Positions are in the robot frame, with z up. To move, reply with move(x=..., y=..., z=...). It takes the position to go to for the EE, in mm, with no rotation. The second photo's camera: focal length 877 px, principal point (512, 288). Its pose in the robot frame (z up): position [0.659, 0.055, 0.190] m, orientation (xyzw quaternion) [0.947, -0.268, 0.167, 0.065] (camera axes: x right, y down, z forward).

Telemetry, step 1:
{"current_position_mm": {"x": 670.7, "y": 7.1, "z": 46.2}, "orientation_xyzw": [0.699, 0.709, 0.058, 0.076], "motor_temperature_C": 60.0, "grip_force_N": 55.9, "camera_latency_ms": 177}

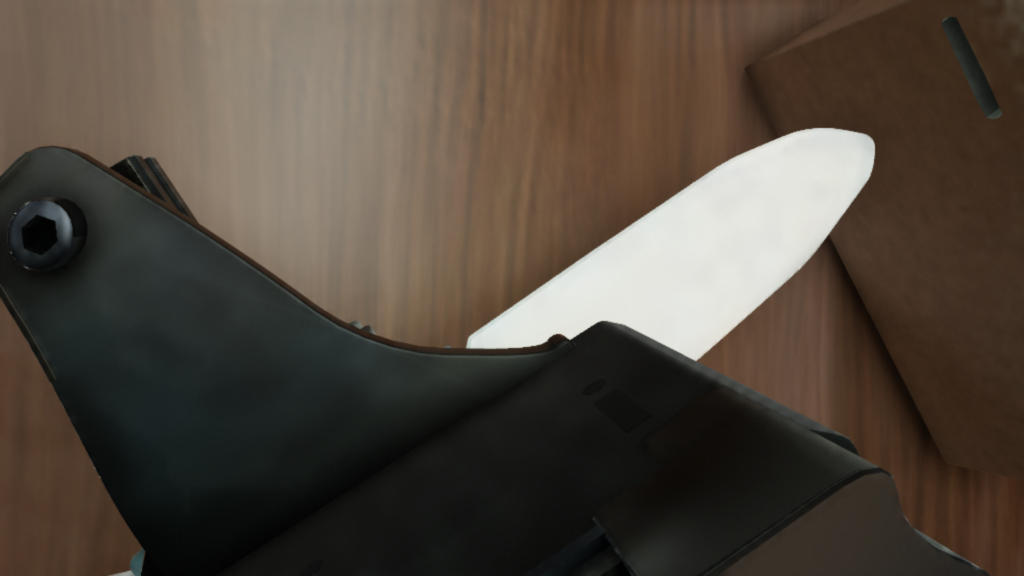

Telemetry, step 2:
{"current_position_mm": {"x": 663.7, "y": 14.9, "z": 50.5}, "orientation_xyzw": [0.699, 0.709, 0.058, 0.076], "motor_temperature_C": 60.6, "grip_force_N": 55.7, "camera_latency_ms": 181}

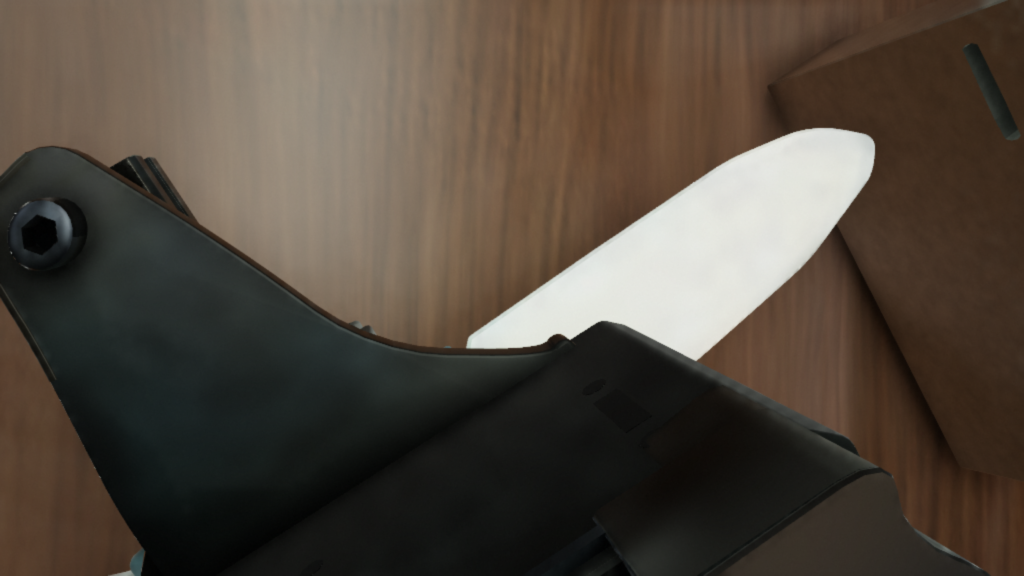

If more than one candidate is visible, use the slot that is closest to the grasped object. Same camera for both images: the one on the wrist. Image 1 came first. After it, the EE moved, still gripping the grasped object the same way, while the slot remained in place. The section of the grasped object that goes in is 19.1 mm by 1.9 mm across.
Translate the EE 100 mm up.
move(x=663.7, y=14.9, z=150.5)
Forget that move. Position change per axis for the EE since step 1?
{"x": -7.0, "y": 7.8, "z": 4.3}
